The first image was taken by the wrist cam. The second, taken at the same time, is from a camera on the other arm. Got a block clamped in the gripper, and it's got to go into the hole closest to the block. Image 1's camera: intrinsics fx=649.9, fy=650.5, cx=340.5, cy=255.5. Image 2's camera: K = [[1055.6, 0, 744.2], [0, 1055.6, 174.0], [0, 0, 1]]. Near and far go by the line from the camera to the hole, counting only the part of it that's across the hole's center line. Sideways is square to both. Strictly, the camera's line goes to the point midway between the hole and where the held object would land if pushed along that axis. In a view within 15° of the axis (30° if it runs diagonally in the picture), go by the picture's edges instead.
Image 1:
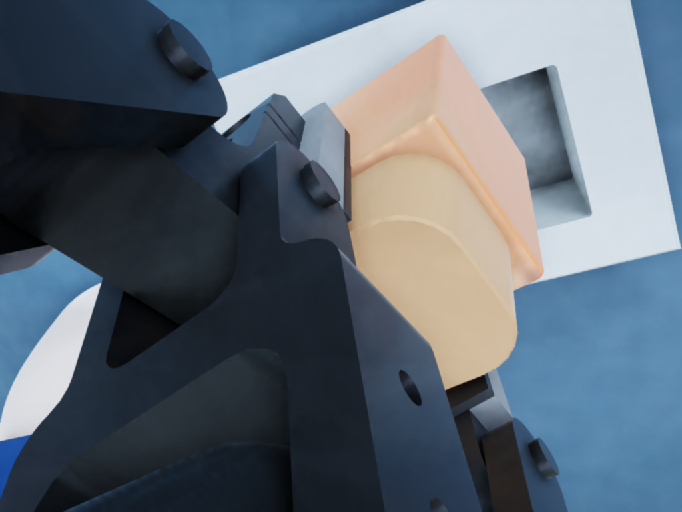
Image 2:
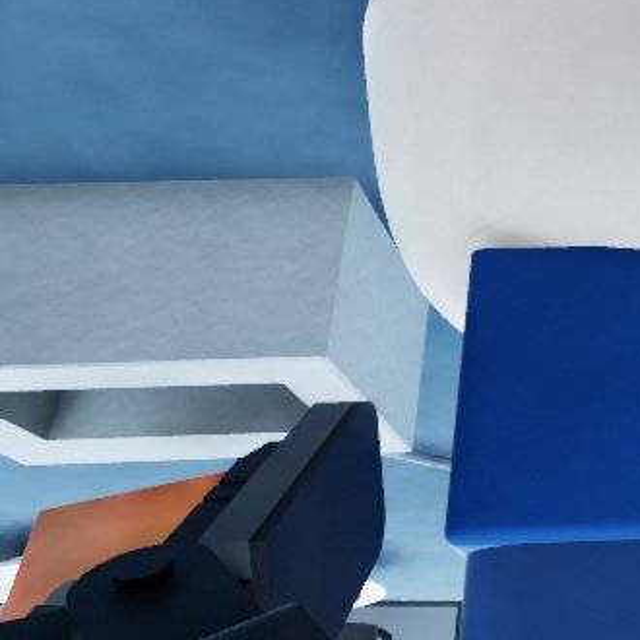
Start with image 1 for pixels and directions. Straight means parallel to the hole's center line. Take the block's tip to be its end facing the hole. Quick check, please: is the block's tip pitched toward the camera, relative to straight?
Yes
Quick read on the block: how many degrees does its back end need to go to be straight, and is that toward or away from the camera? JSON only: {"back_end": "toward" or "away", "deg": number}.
{"back_end": "toward", "deg": 11}
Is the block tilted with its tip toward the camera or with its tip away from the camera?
It's tilted 11° with its tip toward the camera.
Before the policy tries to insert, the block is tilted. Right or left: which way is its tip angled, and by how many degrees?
Left, 7 degrees
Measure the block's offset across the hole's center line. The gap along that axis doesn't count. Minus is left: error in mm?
-15.6 mm
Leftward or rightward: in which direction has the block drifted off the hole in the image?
Leftward
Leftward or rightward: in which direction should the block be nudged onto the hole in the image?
Rightward
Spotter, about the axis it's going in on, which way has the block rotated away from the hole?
Counterclockwise
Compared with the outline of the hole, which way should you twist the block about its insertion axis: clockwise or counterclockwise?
Twist it clockwise.
